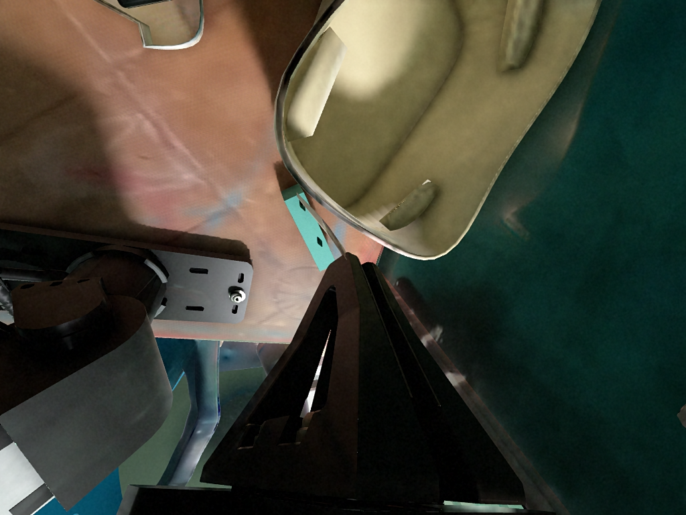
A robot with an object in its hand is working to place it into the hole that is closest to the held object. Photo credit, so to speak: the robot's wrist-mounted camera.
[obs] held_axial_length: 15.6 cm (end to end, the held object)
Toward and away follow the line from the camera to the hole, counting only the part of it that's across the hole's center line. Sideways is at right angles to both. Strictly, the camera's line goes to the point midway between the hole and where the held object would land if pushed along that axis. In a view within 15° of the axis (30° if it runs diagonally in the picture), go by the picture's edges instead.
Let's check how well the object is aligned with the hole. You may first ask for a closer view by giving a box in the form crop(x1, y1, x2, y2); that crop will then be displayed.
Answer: crop(250, 160, 350, 260)
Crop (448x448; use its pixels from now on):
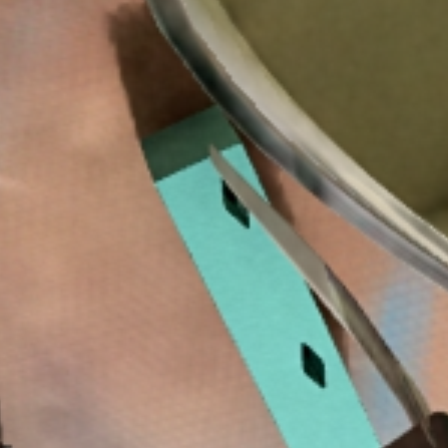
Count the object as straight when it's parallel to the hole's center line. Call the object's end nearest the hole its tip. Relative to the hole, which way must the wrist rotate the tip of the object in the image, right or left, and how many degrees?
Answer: Right, 2.2 degrees
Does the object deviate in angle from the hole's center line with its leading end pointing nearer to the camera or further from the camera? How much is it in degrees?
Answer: further, 3.5°
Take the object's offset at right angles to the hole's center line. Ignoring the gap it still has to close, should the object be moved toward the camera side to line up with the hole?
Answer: No
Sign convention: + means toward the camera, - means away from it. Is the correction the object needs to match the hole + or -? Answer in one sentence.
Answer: The correction is -.
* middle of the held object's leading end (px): [216, 160]
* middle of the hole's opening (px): [235, 201]
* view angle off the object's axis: 13.1°
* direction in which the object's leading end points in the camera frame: [-0.28, -0.37, 0.89]
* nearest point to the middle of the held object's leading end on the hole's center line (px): [238, 208]
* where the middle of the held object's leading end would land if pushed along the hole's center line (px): [213, 154]
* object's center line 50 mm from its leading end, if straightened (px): [264, 248]
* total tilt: 4.1°
